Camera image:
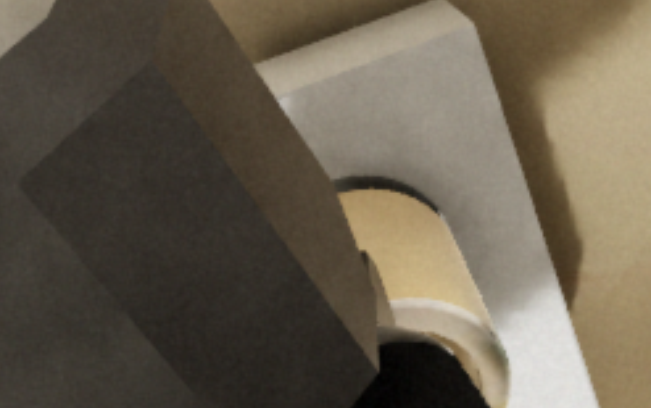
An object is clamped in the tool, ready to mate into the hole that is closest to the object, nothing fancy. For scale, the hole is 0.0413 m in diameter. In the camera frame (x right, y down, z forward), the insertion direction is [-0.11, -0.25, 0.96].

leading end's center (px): [362, 275]
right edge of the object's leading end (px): [456, 247]
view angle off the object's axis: 34°
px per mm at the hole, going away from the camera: 4.4
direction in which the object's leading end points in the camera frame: [-0.17, -0.42, 0.89]
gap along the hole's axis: 11 mm
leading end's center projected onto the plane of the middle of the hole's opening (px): [357, 256]
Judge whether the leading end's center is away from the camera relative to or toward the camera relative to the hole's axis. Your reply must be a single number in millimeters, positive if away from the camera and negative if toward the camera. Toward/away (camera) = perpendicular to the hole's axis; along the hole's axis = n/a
-3
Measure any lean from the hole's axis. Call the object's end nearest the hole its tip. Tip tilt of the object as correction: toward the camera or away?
As correction, the tip should be tilted 11° away from the camera.
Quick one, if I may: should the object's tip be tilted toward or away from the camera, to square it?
Away
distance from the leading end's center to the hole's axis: 3 mm
